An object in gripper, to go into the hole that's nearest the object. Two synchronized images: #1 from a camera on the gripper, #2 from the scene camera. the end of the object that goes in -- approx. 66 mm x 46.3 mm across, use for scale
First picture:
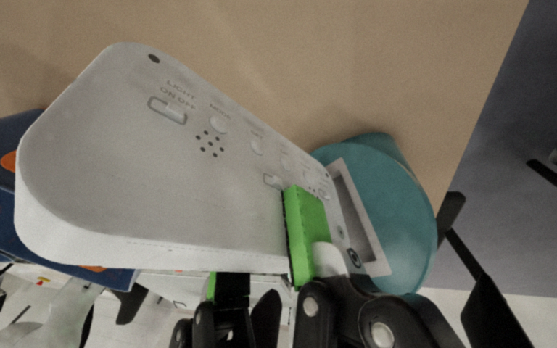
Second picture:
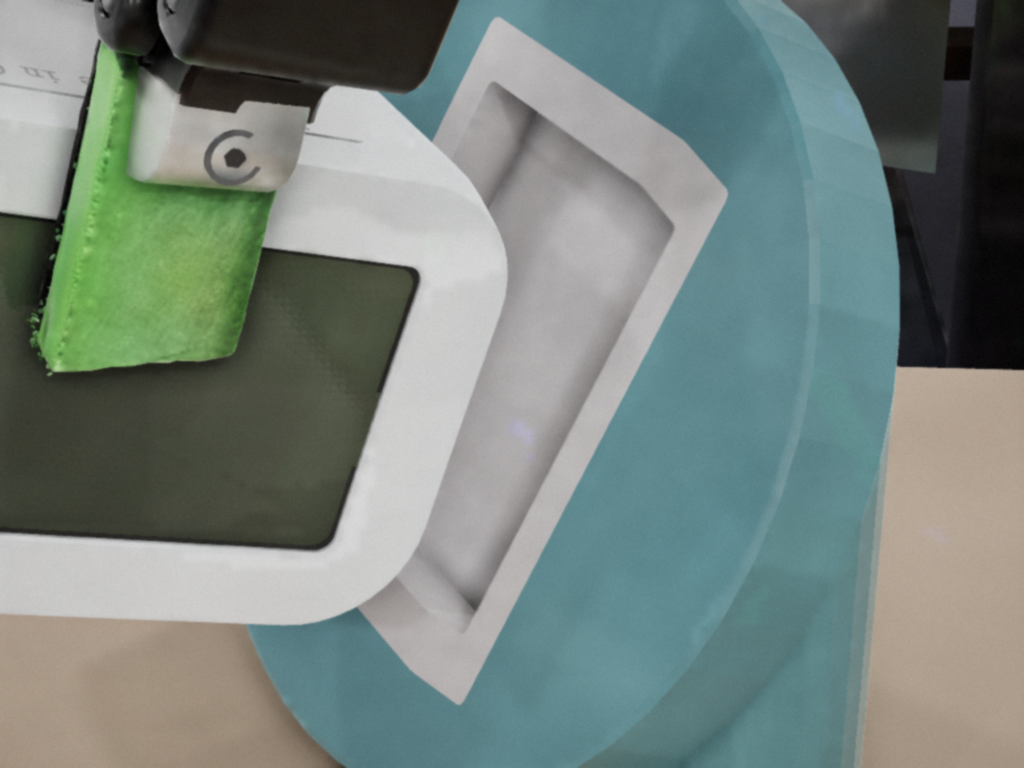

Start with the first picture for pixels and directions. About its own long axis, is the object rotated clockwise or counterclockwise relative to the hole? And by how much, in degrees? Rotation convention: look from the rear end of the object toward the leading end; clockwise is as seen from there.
clockwise, 1 degree

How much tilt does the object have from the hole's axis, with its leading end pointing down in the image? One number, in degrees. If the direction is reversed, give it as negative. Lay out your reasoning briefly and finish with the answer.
Leading end at (315, 220)
50 mm back along its center line: (268, 203)
If it were straight, that would be at (263, 219)
The difference has a component of 16.6 px up in the image
At about 1.72 px/mm, that's 16.6 / 1.72 = 9.7 mm
Its rear end leans asin(9.7 / 50) = 11° that way, so its leading end points down in the image
Answer: 11

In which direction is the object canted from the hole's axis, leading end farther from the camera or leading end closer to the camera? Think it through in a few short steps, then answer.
Leading end at (315, 220)
50 mm back along its center line: (268, 203)
If it were straight, that would be at (263, 219)
The difference has a component of 3.2 px closer to the camera
At about 1.04 px/mm, that's 3.2 / 1.04 = 3.1 mm
Its rear end leans asin(3.1 / 50) = 4° that way, so its leading end points farther from the camera
Answer: farther
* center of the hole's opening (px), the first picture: (328, 220)
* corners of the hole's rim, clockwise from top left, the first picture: (296, 193), (339, 168), (377, 261), (317, 273)
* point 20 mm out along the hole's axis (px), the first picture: (313, 220)
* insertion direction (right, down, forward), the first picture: [0.75, 0.17, 0.64]
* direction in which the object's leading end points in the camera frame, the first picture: [0.69, 0.36, 0.63]
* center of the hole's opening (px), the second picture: (475, 352)
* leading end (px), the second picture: (407, 346)
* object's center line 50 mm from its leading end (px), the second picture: (70, 308)
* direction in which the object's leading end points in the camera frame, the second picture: [0.85, 0.09, 0.51]
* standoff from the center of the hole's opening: 13.8 mm
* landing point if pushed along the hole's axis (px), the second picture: (479, 364)
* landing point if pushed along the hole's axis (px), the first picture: (326, 220)
